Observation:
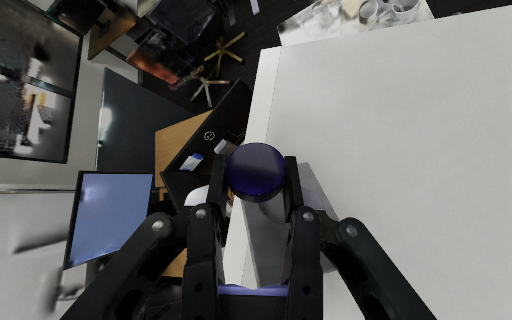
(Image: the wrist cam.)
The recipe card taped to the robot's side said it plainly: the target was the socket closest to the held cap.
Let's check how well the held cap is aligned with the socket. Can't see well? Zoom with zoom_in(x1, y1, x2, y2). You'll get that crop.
zoom_in(160, 120, 330, 290)
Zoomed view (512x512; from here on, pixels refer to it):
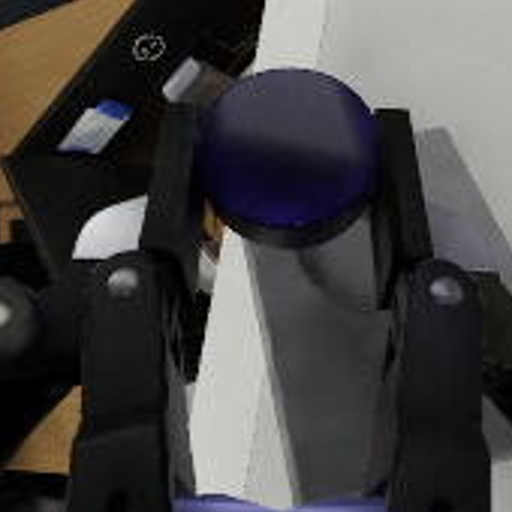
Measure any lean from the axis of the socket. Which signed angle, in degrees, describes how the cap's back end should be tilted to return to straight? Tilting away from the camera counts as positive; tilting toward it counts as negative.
+10°
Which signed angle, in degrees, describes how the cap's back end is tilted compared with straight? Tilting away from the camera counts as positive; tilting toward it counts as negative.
-10°
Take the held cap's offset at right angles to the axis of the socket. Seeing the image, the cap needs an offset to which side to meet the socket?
The right
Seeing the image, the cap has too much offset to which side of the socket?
The left
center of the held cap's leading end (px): [288, 169]
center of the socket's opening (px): [366, 238]
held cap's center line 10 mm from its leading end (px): [288, 150]
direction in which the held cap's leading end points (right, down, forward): [-0.01, 0.51, 0.86]
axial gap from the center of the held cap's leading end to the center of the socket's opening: 33 mm
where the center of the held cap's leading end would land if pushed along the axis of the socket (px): [283, 234]
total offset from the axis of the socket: 24 mm
